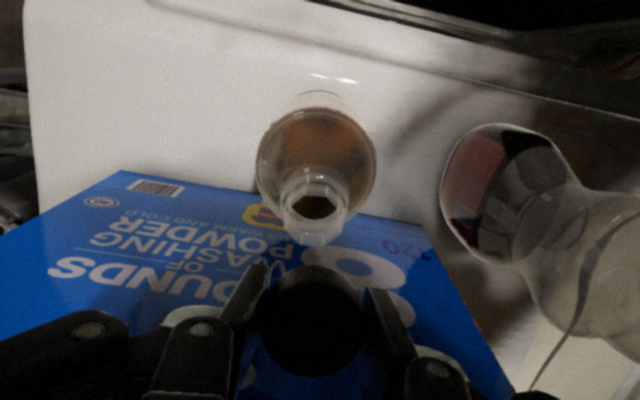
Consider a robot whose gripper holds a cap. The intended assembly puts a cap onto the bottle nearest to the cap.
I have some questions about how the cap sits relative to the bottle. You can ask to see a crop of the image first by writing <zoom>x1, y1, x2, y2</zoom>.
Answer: <zoom>170, 150, 400, 380</zoom>
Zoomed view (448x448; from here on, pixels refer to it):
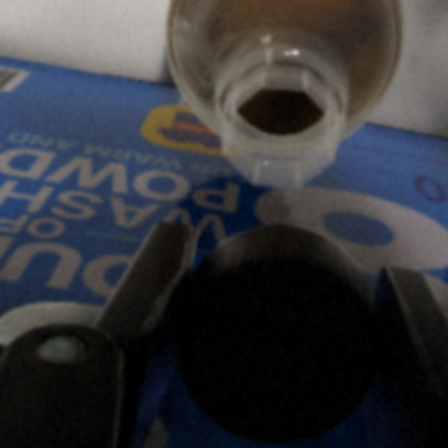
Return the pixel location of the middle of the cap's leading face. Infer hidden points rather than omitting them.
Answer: (279, 312)
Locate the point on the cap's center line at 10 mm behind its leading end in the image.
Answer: (278, 345)
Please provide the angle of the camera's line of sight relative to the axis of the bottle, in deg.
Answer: 25°
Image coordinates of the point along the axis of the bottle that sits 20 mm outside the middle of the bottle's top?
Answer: (277, 185)
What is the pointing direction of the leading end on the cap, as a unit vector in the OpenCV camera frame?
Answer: [-0.01, -0.17, 0.99]
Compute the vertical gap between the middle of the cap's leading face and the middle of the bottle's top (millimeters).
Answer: 35.9 mm
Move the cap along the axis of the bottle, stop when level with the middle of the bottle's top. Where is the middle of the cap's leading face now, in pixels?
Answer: (283, 199)
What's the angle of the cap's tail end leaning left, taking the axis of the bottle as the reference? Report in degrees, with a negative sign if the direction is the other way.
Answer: -1
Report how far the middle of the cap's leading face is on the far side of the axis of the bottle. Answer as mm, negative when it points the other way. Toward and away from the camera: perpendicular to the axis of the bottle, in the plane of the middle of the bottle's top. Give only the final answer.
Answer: +14.2
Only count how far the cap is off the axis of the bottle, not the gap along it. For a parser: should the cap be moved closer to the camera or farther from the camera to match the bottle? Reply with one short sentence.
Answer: It should be moved closer to the camera.
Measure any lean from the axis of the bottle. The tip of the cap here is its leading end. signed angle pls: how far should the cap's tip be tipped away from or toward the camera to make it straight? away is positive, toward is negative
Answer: -12°
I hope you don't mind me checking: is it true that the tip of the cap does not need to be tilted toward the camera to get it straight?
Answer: No
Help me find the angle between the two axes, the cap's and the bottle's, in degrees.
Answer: 12°
